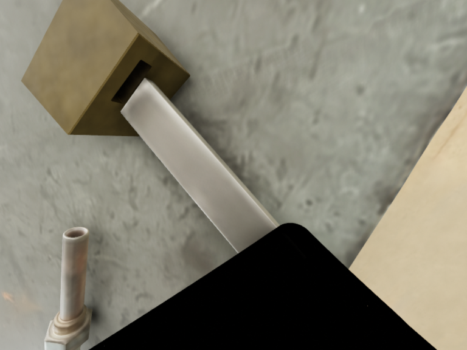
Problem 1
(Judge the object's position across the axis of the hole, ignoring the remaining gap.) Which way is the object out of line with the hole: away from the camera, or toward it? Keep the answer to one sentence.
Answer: It is out of line away from the camera.
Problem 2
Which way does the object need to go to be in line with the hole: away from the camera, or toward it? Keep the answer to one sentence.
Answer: It needs to go toward the camera.
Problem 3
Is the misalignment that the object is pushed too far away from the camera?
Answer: Yes
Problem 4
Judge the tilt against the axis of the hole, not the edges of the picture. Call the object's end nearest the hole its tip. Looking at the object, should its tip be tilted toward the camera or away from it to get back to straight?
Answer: toward
